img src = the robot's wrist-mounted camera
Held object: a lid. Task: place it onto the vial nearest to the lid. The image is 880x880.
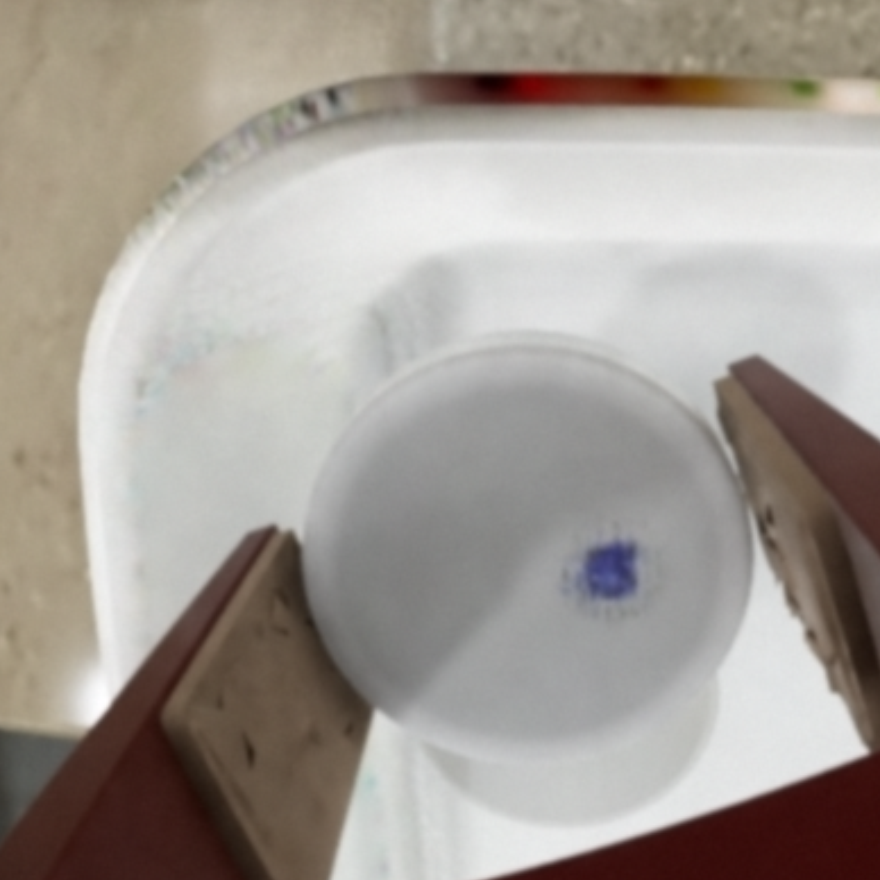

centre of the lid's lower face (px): (528, 541)
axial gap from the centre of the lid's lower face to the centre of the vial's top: 17.6 mm
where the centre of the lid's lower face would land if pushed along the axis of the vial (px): (532, 488)
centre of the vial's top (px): (563, 704)
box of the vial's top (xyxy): [407, 561, 721, 830]
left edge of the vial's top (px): (404, 699)
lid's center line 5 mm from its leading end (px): (528, 558)
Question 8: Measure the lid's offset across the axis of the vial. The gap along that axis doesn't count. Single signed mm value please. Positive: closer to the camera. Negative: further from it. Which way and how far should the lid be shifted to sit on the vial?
-28.8
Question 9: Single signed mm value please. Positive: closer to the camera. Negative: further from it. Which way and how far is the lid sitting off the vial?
28.8
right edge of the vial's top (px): (721, 704)
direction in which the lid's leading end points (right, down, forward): [-0.05, -0.13, 0.99]
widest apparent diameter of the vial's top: 315 px
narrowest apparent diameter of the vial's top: 265 px
